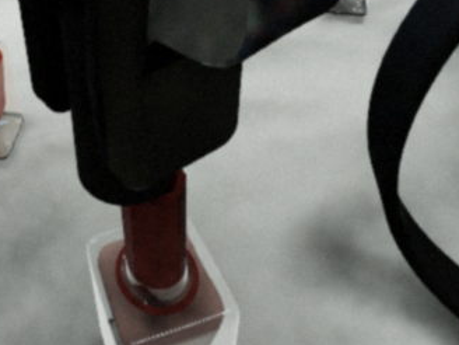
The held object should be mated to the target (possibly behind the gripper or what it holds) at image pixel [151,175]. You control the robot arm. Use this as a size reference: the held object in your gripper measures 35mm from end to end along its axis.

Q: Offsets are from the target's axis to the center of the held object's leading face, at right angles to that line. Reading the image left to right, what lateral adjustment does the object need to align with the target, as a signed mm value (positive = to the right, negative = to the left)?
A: +5.2 mm
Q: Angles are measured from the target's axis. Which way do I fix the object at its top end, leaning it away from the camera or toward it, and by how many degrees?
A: Toward the camera, 3.8°
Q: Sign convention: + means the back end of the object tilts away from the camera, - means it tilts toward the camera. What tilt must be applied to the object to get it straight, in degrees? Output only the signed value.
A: -3.8
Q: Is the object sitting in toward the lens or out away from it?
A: in
